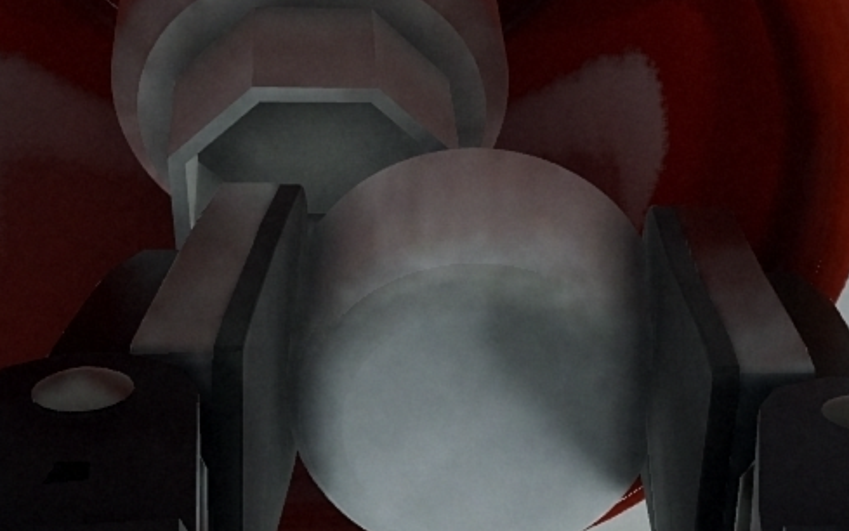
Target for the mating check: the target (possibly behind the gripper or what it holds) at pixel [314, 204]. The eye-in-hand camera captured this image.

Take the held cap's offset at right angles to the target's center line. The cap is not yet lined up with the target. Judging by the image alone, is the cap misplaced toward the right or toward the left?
Toward the right
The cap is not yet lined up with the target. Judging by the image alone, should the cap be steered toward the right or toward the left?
Toward the left
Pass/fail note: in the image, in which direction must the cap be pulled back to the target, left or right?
Left
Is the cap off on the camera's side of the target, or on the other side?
the other side
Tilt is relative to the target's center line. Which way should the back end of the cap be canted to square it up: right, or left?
It should be canted right.
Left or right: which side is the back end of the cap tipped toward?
Left
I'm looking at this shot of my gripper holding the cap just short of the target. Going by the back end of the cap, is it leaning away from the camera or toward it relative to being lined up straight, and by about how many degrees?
Toward the camera, 16°
